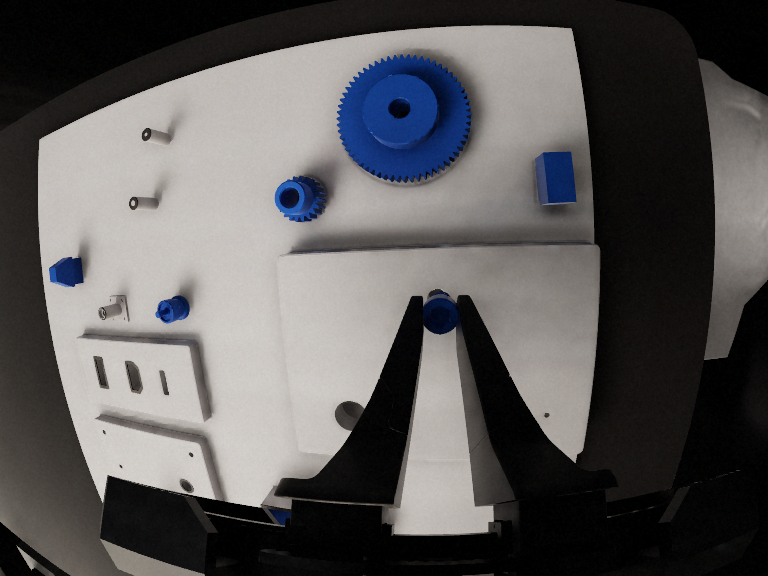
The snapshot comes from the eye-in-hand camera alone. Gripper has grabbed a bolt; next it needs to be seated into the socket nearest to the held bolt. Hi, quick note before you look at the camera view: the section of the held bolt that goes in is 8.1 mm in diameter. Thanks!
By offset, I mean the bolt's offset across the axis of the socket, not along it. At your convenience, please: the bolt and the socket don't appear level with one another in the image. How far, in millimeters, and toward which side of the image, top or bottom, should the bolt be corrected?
Toward the bottom, 2 mm
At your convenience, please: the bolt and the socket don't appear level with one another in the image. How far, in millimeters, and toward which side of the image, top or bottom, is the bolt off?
Toward the top, 2 mm
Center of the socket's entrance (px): (437, 299)
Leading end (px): (441, 301)
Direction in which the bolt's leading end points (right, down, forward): [0.16, -0.16, 0.97]
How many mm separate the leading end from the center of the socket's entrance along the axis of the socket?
Unclear from nearly end-on: about 9 to 27 mm. A look from the side would settle it.
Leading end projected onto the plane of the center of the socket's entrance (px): (442, 295)
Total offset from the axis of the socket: 3 mm
